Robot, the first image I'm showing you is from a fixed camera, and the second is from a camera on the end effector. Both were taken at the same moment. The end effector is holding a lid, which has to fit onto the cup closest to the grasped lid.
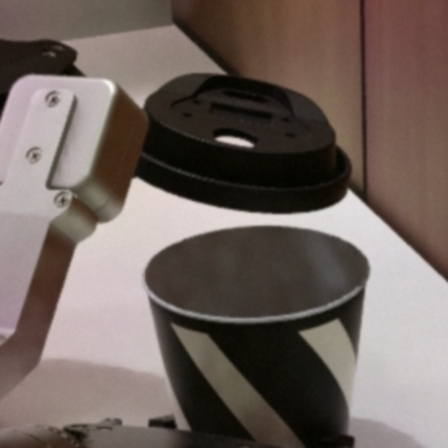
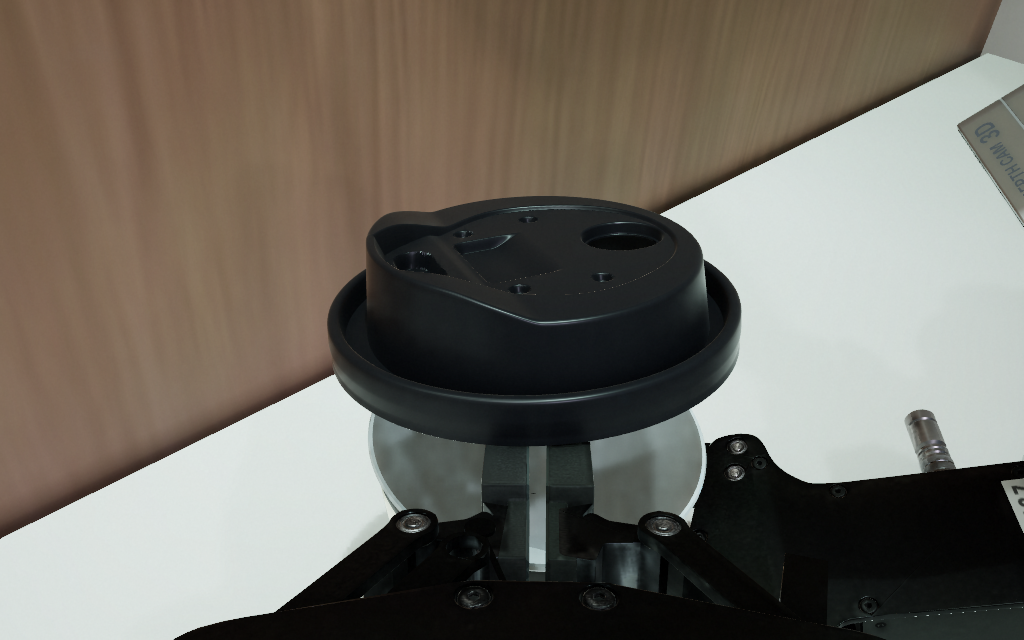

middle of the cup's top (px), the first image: (256, 269)
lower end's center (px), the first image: (232, 166)
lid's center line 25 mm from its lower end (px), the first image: (243, 105)
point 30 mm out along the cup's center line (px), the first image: (252, 197)
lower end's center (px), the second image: (533, 332)
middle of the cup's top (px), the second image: (538, 428)
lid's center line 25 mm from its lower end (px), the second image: (529, 226)
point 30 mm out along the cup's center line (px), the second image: (548, 338)
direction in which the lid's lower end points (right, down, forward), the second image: [0.04, 0.90, 0.44]
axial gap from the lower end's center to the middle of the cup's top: 39.4 mm
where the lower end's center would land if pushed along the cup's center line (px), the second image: (520, 455)
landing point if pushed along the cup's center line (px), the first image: (237, 261)
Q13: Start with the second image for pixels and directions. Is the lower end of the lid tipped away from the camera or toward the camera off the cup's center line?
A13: toward
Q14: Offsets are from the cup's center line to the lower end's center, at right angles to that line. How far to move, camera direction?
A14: 10.6 mm away from the camera.
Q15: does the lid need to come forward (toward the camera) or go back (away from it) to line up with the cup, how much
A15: back, 10.6 mm
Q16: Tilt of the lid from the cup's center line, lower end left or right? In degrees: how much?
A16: right, 7 deg
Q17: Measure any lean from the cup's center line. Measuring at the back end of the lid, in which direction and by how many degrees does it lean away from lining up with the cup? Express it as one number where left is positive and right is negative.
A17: +7°
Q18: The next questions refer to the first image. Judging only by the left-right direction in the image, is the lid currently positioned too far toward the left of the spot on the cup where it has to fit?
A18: Yes
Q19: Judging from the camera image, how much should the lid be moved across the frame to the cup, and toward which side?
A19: 7.0 mm toward the right
